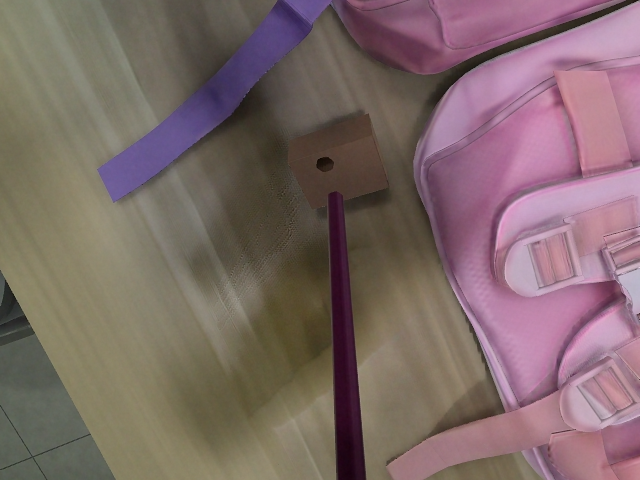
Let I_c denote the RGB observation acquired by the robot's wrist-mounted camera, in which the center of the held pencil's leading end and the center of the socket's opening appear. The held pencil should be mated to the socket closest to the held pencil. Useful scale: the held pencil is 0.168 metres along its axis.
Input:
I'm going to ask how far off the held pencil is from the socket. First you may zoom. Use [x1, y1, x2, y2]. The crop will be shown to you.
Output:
[260, 100, 410, 250]
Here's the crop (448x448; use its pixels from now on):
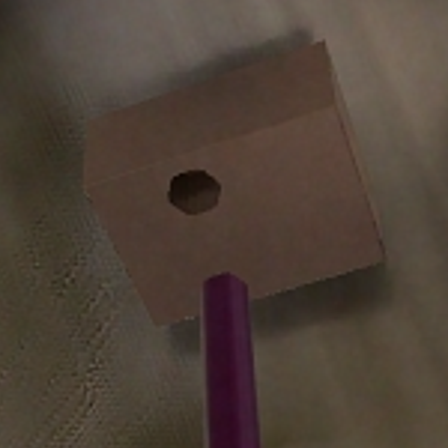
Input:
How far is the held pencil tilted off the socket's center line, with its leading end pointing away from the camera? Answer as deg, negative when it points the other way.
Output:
3.9
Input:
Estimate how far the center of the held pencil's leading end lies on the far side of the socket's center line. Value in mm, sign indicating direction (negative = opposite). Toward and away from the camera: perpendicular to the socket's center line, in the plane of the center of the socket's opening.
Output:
-3.8
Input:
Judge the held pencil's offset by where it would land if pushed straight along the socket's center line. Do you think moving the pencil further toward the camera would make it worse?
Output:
Yes
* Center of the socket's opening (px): (194, 192)
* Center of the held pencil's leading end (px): (223, 291)
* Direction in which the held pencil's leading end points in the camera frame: [-0.01, -0.65, 0.76]
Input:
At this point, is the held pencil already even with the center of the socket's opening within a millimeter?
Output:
No
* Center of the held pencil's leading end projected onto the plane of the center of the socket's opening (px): (217, 174)
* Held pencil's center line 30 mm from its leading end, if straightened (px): (230, 418)
